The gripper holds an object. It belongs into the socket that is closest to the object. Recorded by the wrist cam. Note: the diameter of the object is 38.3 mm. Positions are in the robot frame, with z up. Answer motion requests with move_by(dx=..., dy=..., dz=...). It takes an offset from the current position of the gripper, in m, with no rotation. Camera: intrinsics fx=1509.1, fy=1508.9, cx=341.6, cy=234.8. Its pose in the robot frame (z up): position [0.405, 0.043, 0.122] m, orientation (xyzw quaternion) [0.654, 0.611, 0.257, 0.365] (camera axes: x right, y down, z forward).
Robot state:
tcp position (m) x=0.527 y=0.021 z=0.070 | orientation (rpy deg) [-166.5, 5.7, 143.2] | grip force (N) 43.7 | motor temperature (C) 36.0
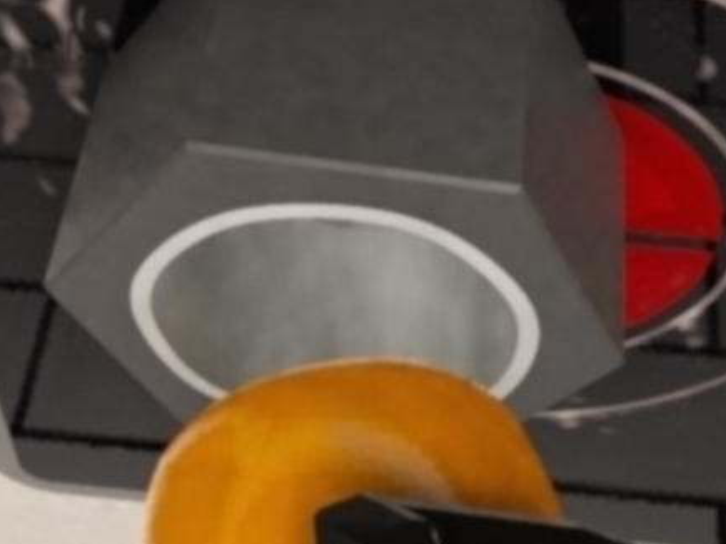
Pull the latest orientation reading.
[-166.5, 5.7, 143.2]
